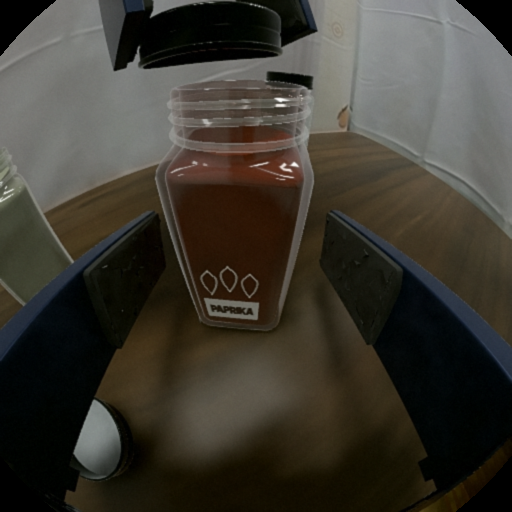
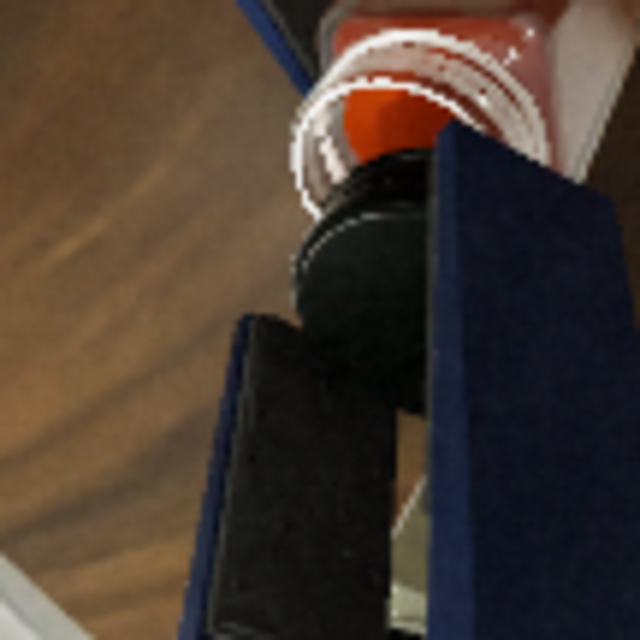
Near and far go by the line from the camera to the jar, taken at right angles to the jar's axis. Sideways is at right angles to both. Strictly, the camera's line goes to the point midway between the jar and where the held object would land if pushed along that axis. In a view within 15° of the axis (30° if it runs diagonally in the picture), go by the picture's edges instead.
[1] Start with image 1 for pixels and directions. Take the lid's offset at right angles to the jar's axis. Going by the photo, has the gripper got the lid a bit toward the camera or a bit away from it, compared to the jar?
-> A bit away from the camera, 10.5 mm.
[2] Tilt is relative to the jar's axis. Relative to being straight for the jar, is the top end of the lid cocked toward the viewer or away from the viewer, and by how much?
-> Away from the viewer, 2.4°
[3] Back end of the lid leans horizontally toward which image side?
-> Left
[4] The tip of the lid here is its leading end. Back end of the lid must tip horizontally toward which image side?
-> Right
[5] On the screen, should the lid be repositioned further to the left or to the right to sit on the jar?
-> It should be repositioned further to the right.
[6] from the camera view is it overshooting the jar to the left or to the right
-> to the left
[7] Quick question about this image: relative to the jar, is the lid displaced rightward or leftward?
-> It's displaced leftward.
